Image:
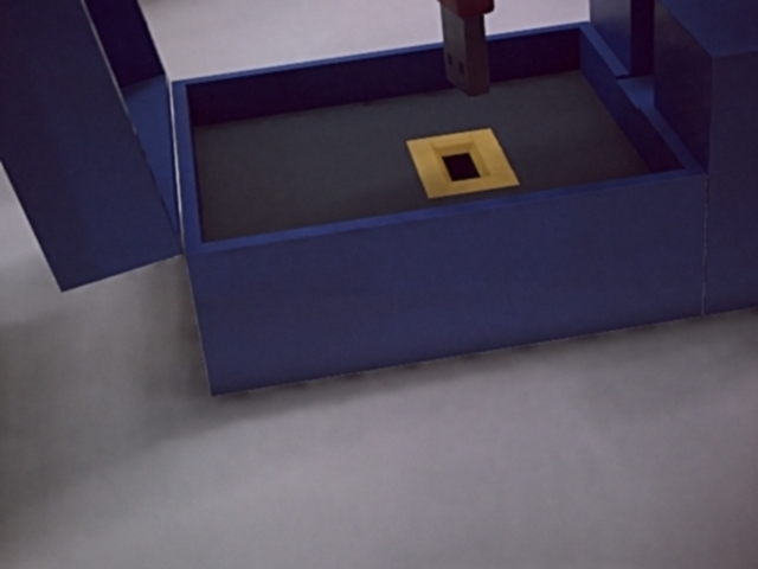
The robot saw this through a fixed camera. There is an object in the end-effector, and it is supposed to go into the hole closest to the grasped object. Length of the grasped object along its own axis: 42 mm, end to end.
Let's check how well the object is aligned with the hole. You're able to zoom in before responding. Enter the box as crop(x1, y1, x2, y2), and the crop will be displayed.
crop(380, 0, 640, 260)
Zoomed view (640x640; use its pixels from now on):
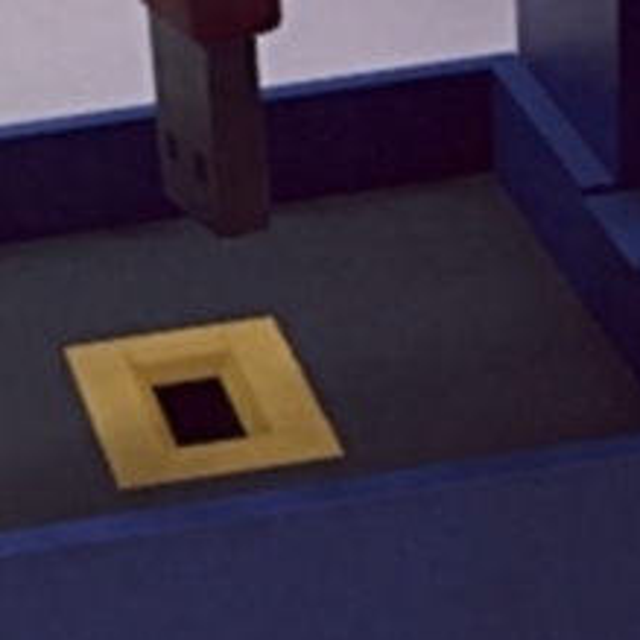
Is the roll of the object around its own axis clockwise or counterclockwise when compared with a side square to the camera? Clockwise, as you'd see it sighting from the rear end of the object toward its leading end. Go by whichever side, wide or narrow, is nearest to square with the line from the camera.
counterclockwise
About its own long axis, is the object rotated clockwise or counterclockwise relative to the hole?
counterclockwise
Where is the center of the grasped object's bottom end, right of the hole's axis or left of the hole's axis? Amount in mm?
2 mm right
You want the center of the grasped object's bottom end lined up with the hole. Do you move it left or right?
left
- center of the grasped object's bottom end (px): (217, 212)
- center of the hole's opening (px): (199, 398)
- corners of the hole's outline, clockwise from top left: (135, 366), (227, 352), (265, 431), (169, 446)
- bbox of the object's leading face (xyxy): [162, 182, 272, 244]
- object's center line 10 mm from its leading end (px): (206, 92)
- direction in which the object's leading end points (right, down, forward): [0.11, 0.85, 0.51]
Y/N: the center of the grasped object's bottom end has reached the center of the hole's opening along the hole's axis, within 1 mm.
no
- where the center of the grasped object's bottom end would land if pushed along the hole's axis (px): (228, 393)
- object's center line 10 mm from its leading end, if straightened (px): (209, 93)
